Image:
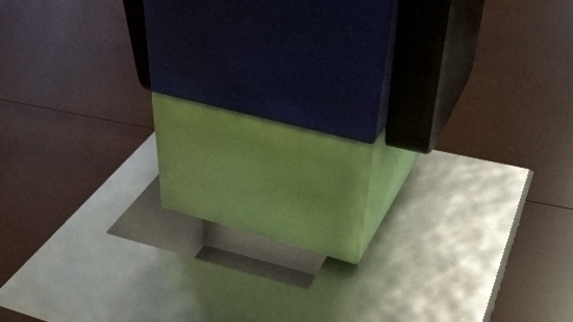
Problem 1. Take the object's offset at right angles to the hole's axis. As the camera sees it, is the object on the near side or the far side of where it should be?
the far side
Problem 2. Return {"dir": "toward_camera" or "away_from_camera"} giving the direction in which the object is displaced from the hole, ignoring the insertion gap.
{"dir": "away_from_camera"}
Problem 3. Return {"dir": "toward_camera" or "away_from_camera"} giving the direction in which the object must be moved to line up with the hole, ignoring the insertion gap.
{"dir": "toward_camera"}
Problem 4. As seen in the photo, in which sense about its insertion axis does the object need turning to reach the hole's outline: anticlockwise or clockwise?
anticlockwise
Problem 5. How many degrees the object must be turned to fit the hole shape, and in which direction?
2° counterclockwise
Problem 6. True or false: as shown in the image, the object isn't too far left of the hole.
True
